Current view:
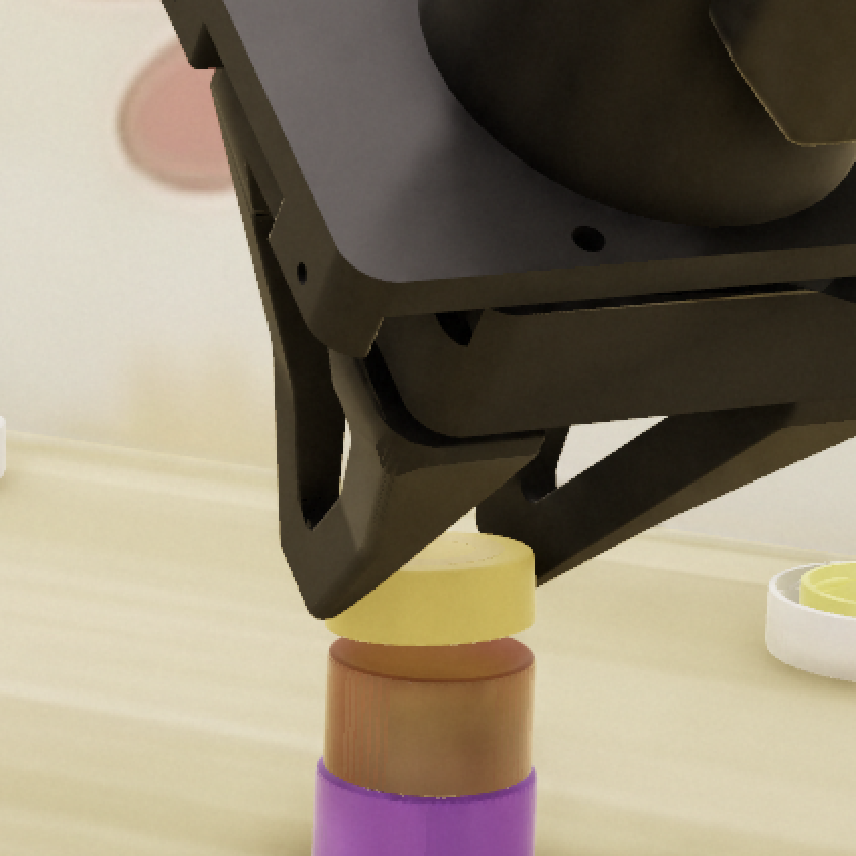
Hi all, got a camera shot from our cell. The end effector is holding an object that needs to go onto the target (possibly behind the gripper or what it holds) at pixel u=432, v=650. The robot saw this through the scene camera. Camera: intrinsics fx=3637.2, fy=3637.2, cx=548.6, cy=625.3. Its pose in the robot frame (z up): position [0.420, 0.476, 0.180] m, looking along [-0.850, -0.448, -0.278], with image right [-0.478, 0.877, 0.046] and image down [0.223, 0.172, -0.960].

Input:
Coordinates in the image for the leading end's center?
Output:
(430, 622)
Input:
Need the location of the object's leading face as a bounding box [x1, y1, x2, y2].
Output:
[324, 599, 536, 646]
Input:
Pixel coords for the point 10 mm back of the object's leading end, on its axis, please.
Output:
(428, 552)
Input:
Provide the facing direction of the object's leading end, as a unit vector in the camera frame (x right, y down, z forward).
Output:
[0.02, 0.98, 0.22]
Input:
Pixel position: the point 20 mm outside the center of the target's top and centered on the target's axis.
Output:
(437, 511)
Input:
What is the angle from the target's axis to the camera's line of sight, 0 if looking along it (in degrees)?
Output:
73 deg
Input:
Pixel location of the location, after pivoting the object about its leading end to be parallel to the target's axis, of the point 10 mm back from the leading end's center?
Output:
(433, 553)
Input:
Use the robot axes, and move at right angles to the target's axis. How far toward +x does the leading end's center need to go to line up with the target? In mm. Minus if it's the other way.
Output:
-0.9
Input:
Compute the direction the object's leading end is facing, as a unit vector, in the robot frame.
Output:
[0.02, 0.08, -1.00]
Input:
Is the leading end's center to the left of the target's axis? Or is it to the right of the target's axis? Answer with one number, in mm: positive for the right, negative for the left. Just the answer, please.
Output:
-0.4
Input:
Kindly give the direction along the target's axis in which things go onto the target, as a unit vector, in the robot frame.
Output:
[0.00, 0.00, -1.00]
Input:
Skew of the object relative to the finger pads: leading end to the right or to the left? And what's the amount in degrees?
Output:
0 deg
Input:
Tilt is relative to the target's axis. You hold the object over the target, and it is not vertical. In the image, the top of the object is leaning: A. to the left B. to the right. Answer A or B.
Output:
A
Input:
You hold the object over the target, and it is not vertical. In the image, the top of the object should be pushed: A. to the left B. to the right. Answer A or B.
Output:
B
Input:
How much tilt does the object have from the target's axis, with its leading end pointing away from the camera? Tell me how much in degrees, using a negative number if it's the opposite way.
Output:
-3
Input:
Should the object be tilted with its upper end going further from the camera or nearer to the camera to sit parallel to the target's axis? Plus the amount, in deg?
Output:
nearer, 3 deg
